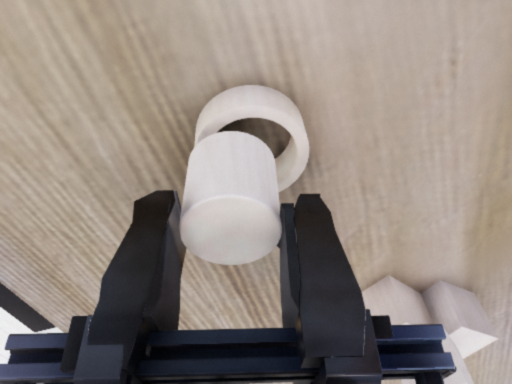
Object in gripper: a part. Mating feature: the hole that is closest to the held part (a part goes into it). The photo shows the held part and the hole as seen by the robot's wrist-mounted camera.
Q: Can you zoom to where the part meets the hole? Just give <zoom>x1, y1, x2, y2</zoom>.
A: <zoom>100, 50, 330, 280</zoom>
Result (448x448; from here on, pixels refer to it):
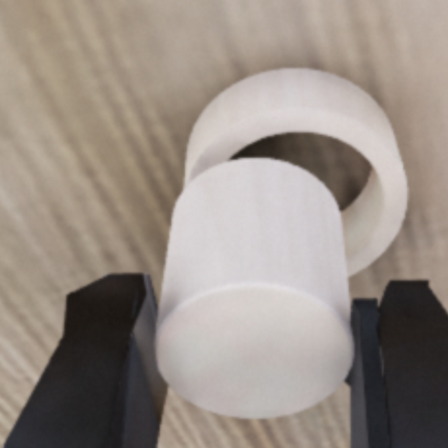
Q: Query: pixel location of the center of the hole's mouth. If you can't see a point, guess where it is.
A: (296, 208)
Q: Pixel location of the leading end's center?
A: (257, 227)
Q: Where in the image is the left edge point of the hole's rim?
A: (208, 214)
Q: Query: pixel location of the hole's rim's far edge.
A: (299, 274)
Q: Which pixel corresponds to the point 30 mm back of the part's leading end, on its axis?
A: (254, 358)
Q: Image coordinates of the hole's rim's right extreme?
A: (384, 203)
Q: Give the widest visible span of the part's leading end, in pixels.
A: 169 px
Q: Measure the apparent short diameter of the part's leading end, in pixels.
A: 132 px
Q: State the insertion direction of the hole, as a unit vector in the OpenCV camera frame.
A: [-0.07, -0.67, 0.74]
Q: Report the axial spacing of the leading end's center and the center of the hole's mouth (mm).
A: 8.7 mm
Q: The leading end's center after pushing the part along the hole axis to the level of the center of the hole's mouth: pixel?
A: (256, 197)
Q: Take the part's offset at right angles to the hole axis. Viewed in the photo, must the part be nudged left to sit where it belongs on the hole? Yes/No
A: No
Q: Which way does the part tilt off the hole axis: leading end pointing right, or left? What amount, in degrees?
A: Right, 2.1°
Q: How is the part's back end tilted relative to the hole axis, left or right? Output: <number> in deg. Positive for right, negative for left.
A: -2.1
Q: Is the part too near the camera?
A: Yes
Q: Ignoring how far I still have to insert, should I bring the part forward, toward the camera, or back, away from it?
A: I should bring it back.
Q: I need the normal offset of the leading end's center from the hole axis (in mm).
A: 7.8 mm
